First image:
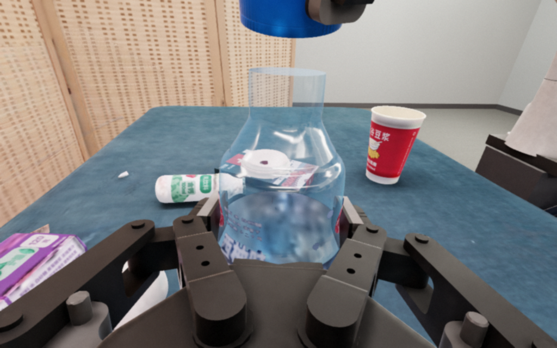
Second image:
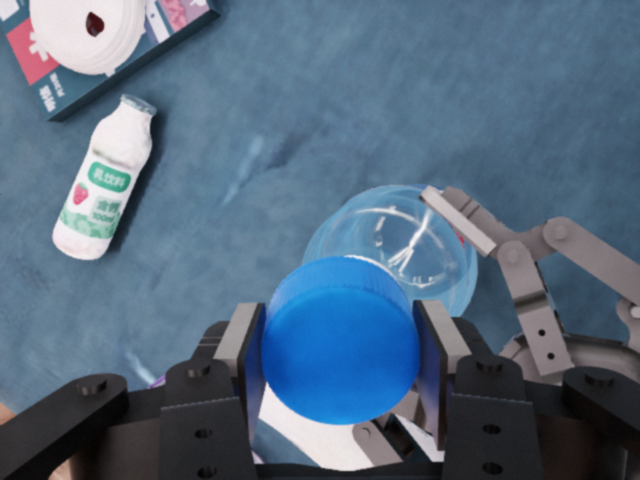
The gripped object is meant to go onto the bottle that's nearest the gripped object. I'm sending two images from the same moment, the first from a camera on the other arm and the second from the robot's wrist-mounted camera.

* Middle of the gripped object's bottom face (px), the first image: (291, 20)
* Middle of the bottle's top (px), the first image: (287, 70)
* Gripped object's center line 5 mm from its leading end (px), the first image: (292, 5)
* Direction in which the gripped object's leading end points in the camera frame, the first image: [-0.02, 0.69, 0.73]
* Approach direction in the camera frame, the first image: [-0.04, 0.88, 0.47]
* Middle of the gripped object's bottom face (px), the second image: (339, 322)
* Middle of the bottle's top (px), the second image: (353, 308)
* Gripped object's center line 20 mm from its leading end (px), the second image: (340, 360)
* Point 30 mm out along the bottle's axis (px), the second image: (328, 336)
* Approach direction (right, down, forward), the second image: [0.27, -0.12, 0.95]
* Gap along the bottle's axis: 19.0 mm
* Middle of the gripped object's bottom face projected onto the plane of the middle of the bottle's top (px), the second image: (353, 306)
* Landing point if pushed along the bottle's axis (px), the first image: (288, 70)
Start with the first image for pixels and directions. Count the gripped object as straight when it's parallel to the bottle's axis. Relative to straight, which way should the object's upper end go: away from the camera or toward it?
Its upper end should go away from the camera.
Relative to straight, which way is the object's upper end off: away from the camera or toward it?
Its upper end is off toward the camera.
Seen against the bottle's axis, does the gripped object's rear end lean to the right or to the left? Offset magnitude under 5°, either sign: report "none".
none
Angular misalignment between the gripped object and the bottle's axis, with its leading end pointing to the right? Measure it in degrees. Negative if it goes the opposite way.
0
